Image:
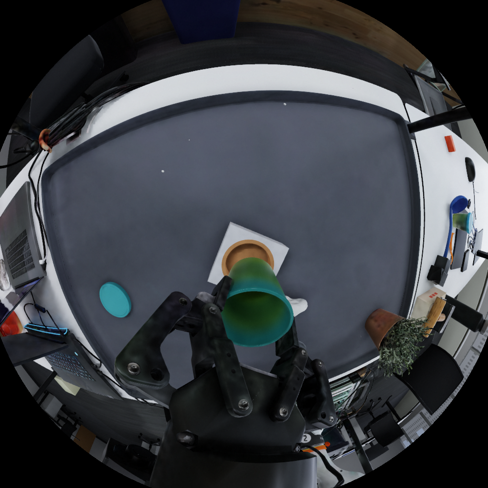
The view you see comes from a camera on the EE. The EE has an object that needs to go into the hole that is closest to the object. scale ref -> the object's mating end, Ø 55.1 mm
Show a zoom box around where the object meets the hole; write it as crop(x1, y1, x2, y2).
crop(180, 190, 330, 340)
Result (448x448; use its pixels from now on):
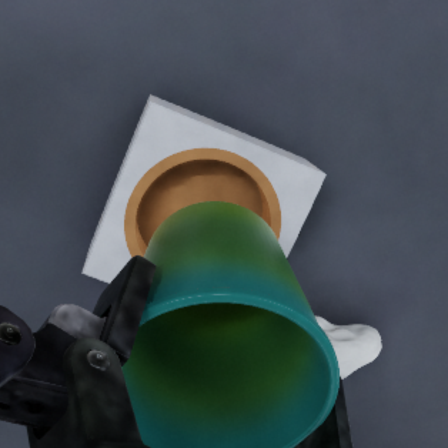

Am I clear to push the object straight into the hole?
No. Swing the object's tail end 7° right and 5° to the near side, pivoting on its leading end. Shift the object 4.8 mm to the near side. Then push it straight in.

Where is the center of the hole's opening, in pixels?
[203, 226]

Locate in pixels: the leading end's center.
[213, 260]

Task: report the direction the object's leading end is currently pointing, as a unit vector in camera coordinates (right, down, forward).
[0.02, -0.31, 0.95]

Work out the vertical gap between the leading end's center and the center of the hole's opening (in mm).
28.0 mm

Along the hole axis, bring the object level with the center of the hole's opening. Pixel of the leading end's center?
[206, 236]
